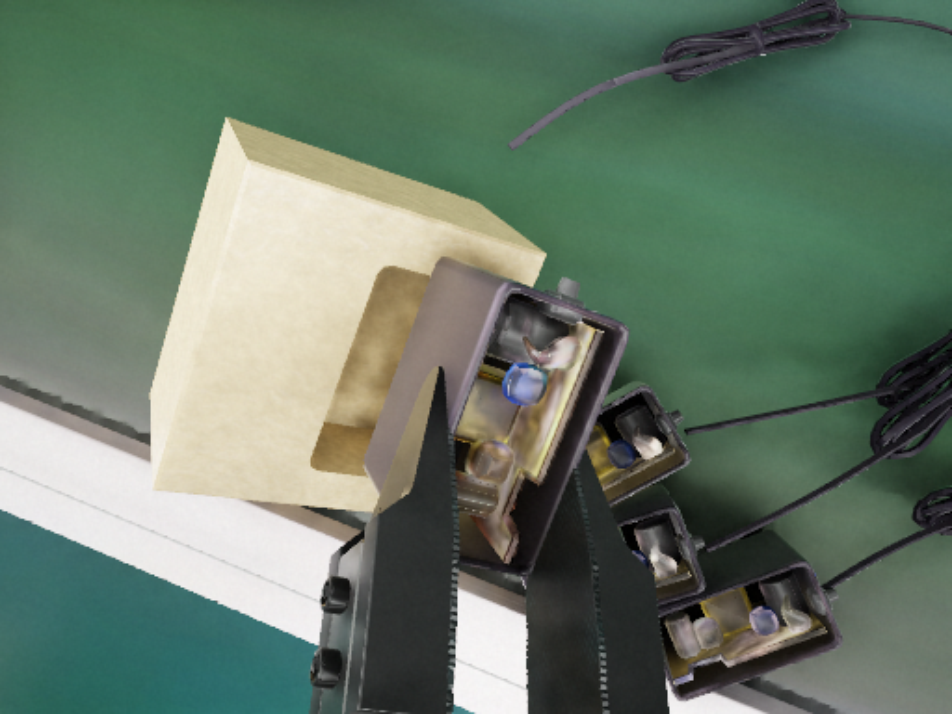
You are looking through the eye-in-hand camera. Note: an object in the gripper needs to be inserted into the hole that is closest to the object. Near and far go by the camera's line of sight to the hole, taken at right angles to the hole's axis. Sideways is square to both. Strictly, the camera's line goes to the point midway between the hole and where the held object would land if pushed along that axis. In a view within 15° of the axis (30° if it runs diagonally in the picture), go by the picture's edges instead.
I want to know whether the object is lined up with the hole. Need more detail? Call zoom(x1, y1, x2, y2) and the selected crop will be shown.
zoom(290, 150, 720, 580)
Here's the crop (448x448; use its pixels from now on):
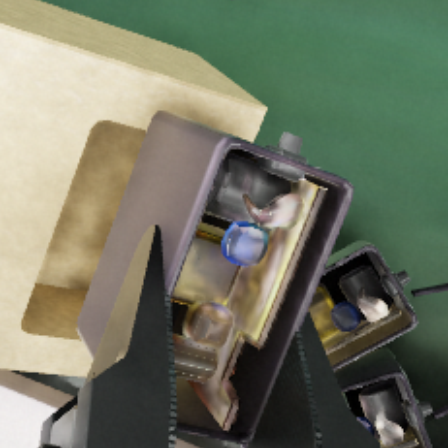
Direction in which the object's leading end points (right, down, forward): [-0.33, -0.23, 0.92]
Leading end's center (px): (168, 237)
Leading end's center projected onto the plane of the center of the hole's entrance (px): (155, 219)
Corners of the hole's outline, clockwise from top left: (95, 116), (215, 149), (132, 347), (17, 332)
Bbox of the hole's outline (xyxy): [17, 116, 215, 347]
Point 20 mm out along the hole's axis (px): (144, 289)
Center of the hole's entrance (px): (115, 241)
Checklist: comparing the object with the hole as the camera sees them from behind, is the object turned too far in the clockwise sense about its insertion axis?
Yes
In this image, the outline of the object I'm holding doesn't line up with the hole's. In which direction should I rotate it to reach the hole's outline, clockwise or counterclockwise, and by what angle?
Counterclockwise, 3.4°.
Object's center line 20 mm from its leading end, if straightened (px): (204, 286)
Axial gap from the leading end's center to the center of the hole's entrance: 8.6 mm
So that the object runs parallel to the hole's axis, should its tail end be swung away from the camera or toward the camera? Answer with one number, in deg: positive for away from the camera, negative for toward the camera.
12.5
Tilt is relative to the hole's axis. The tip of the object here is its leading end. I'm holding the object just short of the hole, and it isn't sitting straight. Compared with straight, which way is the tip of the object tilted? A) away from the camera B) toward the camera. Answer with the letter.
A
